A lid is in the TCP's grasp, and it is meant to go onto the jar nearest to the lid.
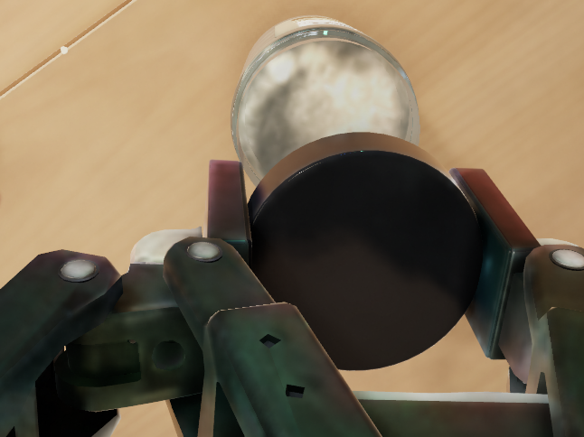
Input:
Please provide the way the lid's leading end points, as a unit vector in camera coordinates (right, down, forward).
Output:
[-0.05, -0.31, 0.95]
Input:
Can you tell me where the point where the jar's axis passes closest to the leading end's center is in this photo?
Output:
[331, 141]
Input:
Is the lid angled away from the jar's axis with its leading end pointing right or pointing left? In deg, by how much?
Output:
left, 4 degrees
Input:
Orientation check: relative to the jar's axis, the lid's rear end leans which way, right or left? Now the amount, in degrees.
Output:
right, 4 degrees
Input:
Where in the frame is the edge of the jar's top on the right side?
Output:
[421, 132]
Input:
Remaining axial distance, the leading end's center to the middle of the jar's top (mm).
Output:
Hard to tell when looking along the axis: roughly 0 to 13 mm. A side view would settle it.
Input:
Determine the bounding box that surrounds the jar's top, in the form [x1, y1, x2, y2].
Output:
[236, 40, 420, 221]
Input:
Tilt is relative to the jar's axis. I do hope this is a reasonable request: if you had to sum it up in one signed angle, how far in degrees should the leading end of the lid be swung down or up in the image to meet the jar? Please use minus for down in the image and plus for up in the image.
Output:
-8°
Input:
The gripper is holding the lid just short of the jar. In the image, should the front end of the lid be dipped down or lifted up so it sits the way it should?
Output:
down
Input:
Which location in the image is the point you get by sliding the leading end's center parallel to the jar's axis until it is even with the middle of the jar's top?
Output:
[349, 227]
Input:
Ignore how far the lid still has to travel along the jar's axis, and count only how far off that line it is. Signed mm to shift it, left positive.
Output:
5 mm
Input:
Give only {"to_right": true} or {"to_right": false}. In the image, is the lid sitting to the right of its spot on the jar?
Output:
{"to_right": true}
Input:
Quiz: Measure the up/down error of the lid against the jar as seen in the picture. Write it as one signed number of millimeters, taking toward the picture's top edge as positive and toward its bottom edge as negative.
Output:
-19 mm
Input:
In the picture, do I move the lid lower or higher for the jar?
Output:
Move it higher in the picture.
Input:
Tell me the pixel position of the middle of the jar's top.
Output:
[327, 132]
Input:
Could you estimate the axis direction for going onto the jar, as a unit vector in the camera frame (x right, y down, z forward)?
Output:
[0.01, -0.18, 0.98]
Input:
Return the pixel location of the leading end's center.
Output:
[354, 241]
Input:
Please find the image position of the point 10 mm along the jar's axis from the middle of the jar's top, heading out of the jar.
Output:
[331, 142]
